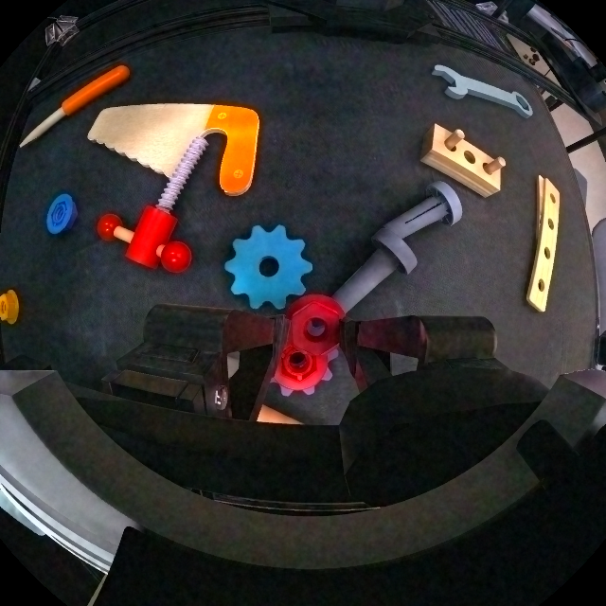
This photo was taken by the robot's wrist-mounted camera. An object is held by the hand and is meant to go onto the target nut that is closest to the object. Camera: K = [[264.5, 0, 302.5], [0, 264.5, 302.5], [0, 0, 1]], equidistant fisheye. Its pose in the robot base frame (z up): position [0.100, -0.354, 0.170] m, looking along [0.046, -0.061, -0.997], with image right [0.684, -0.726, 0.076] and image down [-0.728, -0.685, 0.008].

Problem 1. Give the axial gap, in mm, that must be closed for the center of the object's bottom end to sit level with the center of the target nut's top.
Can't tell exactly from nearly end-on: roughly 0 to 10 mm. A side view would help.
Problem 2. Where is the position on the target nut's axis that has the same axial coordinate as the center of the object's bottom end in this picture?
(298, 364)
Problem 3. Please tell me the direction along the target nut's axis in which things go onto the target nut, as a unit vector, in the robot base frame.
[0.00, 0.00, -1.00]
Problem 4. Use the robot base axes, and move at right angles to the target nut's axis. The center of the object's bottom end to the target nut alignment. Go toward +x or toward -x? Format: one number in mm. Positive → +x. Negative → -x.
-22
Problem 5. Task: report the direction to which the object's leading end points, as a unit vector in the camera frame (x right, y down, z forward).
[0.04, -0.10, 0.99]
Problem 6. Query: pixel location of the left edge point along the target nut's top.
(267, 362)
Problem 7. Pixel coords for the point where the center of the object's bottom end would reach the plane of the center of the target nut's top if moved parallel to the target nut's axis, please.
(314, 324)
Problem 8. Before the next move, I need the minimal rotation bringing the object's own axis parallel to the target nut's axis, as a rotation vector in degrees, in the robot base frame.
[1, 8, 0]
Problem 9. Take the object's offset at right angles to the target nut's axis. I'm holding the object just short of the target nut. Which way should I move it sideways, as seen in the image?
Left.
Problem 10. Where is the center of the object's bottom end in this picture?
(315, 325)
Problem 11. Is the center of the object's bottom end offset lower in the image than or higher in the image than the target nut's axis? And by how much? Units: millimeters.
22 mm higher
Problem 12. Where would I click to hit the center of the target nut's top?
(298, 362)
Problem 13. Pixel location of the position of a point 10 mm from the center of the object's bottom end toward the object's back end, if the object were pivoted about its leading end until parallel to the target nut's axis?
(317, 327)
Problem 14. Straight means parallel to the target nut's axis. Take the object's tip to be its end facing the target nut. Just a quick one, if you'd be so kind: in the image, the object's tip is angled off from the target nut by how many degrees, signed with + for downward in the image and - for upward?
-5.4°
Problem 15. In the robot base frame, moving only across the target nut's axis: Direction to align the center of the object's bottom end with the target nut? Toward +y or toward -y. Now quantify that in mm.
8 mm -y
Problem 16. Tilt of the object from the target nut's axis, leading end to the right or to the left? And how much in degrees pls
6.4° right
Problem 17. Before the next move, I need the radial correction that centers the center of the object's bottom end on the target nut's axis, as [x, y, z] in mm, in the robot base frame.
[-22.1, -8.2, 0.0]
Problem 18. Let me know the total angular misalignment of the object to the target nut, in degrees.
8.4
